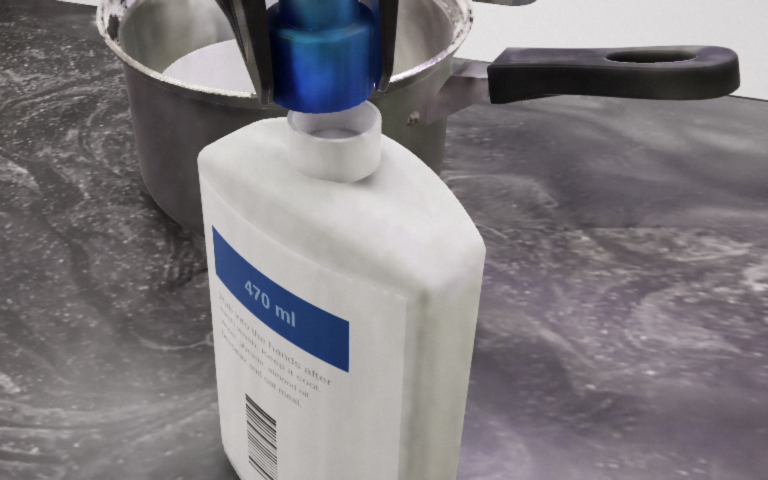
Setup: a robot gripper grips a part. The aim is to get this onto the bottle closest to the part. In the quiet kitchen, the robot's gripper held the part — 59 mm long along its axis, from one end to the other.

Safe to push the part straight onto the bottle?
No. Shift the part 4.0 mm to the right and 2.9 mm toward the viewer. Then slide it straight on.
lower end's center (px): (319, 87)
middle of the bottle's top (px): (334, 116)
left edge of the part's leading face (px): (264, 88)
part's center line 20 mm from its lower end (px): (318, 20)
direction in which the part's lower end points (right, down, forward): [-0.02, 0.80, 0.60]
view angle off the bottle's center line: 59°
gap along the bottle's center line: 7.4 mm
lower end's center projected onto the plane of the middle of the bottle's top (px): (319, 111)
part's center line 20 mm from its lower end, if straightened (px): (318, 21)
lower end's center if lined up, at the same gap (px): (334, 92)
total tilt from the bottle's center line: 1°
